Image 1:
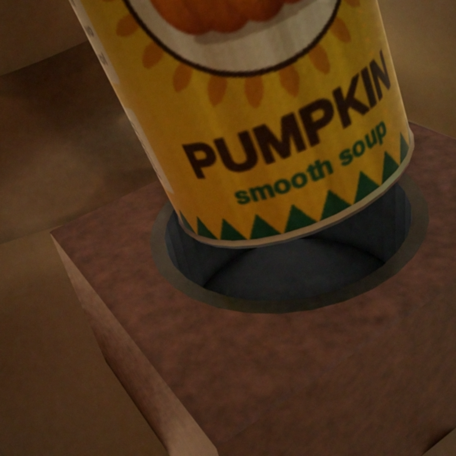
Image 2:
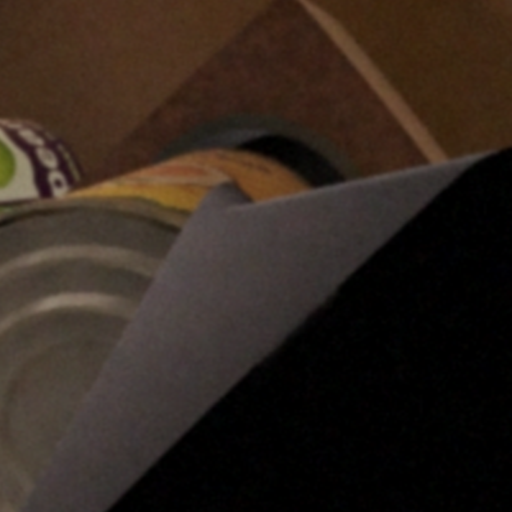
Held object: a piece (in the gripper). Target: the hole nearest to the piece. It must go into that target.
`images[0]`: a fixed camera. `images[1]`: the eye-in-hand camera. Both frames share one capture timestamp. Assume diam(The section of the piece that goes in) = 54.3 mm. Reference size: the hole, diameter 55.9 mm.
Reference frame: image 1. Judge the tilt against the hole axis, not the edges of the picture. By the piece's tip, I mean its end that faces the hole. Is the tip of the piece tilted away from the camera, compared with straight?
No
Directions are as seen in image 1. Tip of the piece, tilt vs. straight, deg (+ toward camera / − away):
4.6°
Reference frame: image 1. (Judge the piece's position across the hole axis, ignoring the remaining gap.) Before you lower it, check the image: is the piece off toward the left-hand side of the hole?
No
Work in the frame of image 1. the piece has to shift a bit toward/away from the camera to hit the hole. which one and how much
toward, 3.0 mm
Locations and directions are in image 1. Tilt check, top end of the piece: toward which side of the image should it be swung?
Right
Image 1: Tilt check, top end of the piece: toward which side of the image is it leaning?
Left
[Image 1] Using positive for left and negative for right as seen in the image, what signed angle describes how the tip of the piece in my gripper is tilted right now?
-11.8°
